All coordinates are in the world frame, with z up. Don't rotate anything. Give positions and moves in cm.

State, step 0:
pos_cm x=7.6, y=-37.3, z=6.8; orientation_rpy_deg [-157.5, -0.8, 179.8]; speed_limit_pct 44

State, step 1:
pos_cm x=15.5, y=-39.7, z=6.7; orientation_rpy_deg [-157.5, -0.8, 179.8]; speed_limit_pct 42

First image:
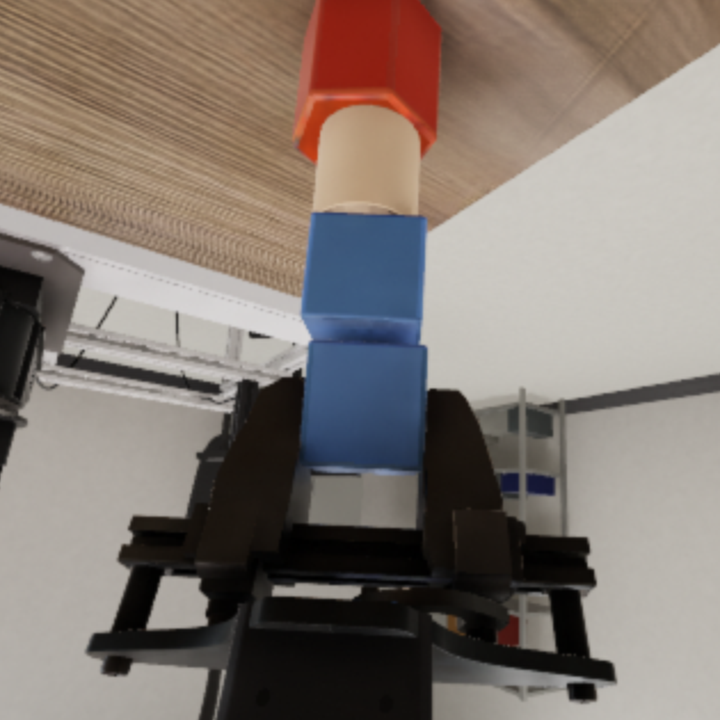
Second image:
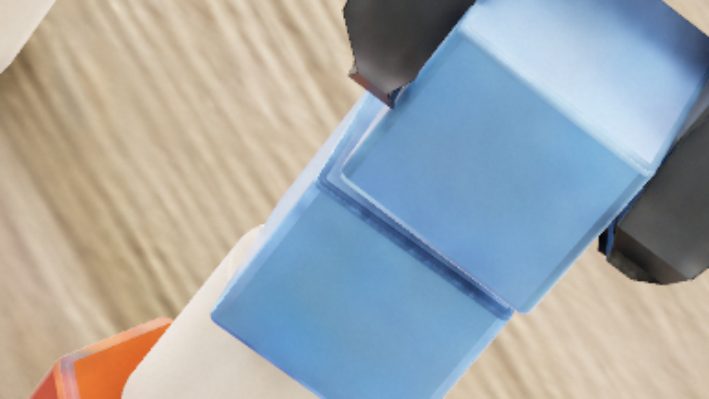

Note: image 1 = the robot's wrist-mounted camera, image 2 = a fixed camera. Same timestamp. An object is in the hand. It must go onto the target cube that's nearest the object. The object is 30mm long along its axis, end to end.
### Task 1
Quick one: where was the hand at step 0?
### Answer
x=7.6, y=-37.3, z=6.8
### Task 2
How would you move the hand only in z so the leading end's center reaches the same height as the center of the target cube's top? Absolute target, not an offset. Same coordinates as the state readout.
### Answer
x=15.5, y=-39.7, z=6.3
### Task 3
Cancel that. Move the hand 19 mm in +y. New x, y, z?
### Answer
x=15.5, y=-37.8, z=6.7
